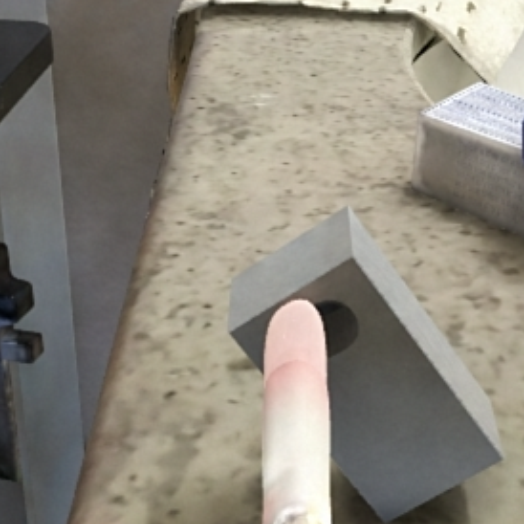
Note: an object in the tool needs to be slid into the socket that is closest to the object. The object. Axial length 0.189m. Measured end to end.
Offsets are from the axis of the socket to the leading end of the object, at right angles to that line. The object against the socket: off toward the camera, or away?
toward the camera
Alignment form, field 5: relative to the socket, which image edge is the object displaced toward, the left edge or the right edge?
Left edge
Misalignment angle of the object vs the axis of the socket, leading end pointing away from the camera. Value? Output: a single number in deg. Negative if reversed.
-1
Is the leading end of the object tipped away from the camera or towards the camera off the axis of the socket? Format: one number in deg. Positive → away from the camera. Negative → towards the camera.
-1
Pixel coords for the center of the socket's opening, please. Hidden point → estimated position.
(322, 330)
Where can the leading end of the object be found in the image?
(294, 311)
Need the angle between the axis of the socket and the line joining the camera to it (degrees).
29°
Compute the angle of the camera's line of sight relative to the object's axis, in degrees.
29°
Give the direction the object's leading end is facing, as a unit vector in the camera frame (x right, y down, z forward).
[0.01, -0.51, 0.86]
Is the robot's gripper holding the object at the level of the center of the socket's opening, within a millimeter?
Yes
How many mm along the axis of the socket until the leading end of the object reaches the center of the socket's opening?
0.1 mm
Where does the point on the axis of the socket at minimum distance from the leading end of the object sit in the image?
(322, 331)
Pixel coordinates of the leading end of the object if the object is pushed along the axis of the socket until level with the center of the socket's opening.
(294, 311)
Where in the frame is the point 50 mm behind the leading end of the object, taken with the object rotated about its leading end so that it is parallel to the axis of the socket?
(296, 451)
